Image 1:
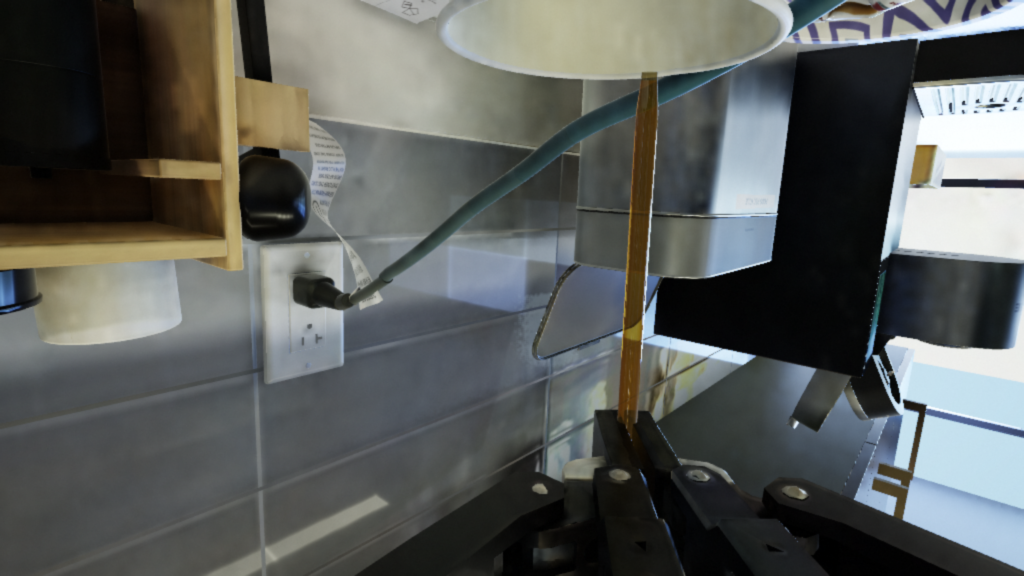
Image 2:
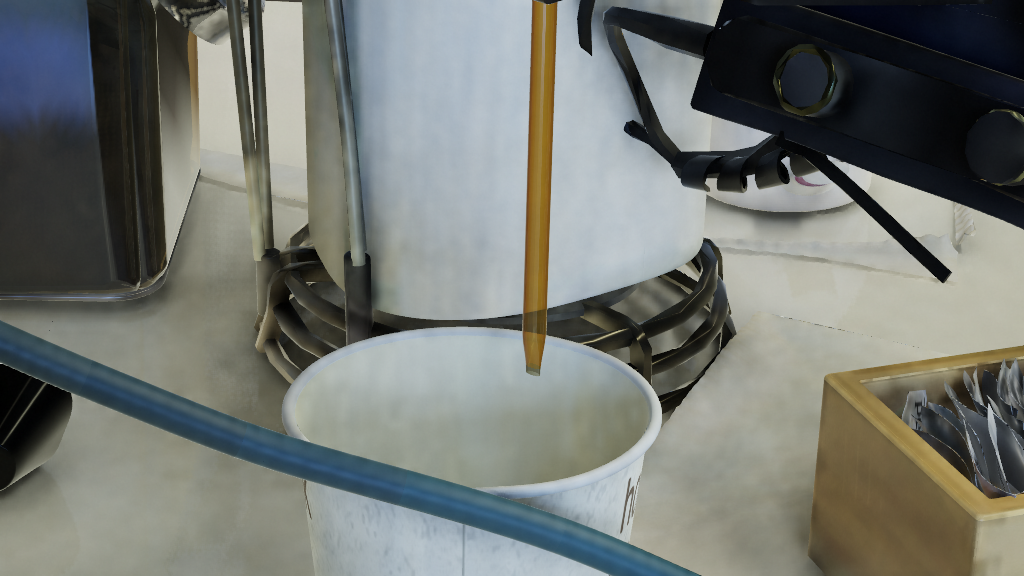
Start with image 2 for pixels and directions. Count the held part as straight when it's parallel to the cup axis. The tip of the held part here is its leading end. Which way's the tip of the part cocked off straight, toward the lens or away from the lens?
Away
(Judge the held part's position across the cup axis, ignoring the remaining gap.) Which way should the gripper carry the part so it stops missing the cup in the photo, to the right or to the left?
It should carry it to the left.
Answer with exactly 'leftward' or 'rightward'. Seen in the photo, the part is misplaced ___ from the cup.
rightward
